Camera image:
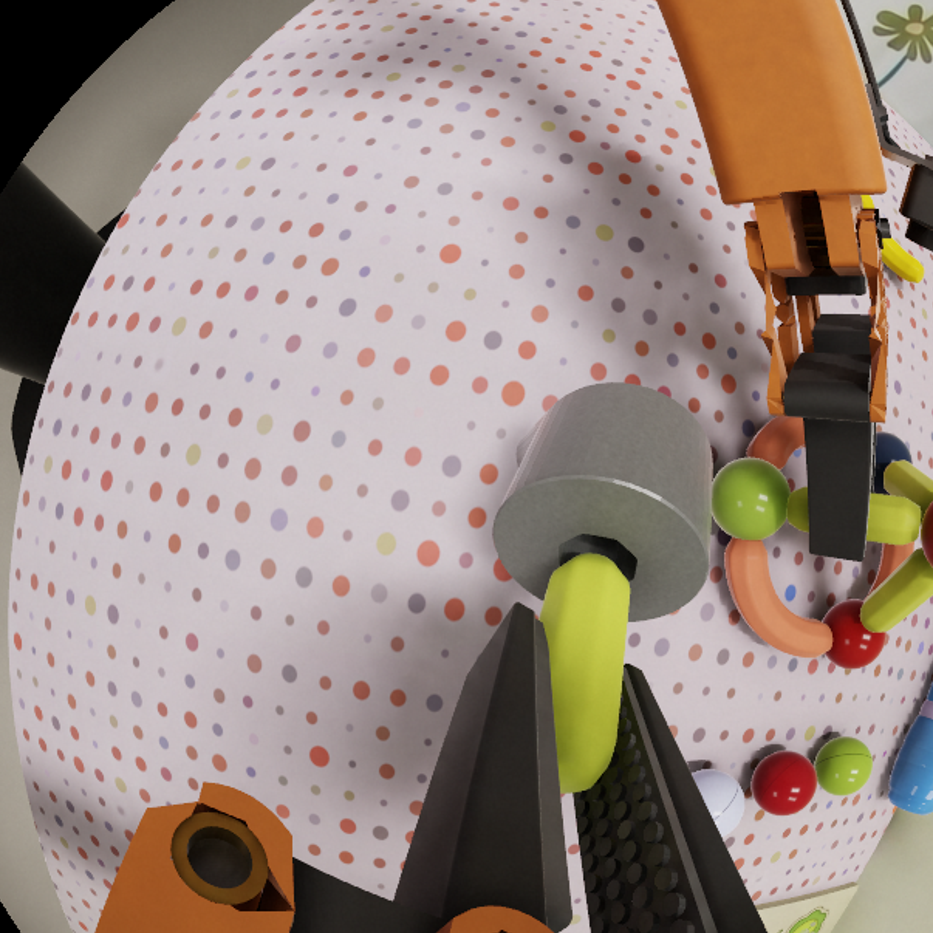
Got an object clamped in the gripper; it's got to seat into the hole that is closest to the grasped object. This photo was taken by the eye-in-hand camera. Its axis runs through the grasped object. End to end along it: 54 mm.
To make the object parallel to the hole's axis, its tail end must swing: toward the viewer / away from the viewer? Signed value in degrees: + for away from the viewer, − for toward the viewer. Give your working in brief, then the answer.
If it were straight, the object would be seen about 53° from end-on
It's seen about 40° from end-on
Its tail end leans 53 - 40 = 13° toward the viewer, so its leading end points away from the viewer
=> 13
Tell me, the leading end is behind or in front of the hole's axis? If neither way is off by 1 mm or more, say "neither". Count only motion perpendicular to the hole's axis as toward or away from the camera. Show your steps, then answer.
Leading end at (592, 572), hole at (597, 562)
Gap along the axis ≈ 2.2 mm
Pushed straight in, it lands at (594, 565)
Its miss has a component of 4.0 px away from the viewer
Scale that way ≈ 2.56 px/mm
Offset = 4.0 / 2.56 = 1.6 mm
=> Behind
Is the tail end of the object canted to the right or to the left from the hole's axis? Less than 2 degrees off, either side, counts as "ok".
Right
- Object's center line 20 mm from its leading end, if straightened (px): (574, 645)
